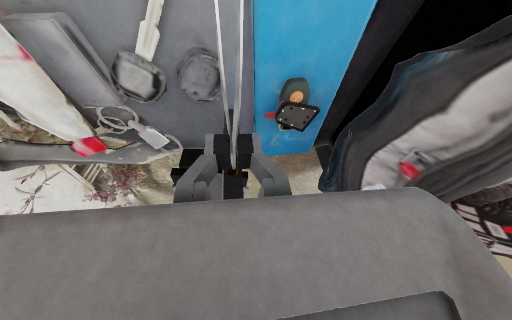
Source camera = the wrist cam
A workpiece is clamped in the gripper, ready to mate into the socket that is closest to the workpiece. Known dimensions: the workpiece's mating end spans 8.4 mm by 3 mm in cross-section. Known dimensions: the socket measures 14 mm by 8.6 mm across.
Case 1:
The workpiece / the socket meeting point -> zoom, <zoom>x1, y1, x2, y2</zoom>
<zoom>180, 130, 280, 230</zoom>
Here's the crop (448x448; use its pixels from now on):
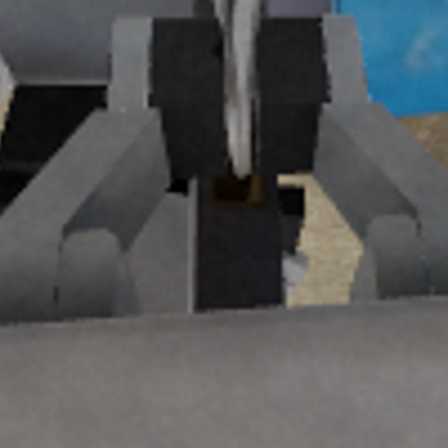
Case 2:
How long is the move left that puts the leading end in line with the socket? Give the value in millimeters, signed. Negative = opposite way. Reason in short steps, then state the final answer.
Leading end at [238, 165], socket at [237, 169]
Gap along the axis ≈ 1.7 mm
Pushed straight in, it lands at [238, 170]
Its miss has a component of 0.8 px right
Scale that way ≈ 5.4 px/mm
Offset = 0.8 / 5.4 = 0.1 mm
Answer: 0.1
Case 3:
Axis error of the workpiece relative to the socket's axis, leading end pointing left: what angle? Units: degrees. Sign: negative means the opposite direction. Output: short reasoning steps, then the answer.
Leading end at [238, 165]
30 mm back along its center line: [235, 64]
If it were straight, that would be at [255, 55]
The difference has a component of 18.4 px left
At about 6.67 px/mm, that's 18.4 / 6.67 = 2.8 mm
Its back end leans asin(2.8 / 30) = 5° that way, so its leading end points right
Answer: -5
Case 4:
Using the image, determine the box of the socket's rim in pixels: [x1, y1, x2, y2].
[214, 138, 261, 201]
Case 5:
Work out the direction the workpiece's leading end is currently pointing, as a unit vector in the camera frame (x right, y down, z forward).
[-0.10, 0.54, 0.84]
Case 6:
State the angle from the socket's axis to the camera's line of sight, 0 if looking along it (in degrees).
34°
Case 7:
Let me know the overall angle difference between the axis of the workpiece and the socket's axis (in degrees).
7°
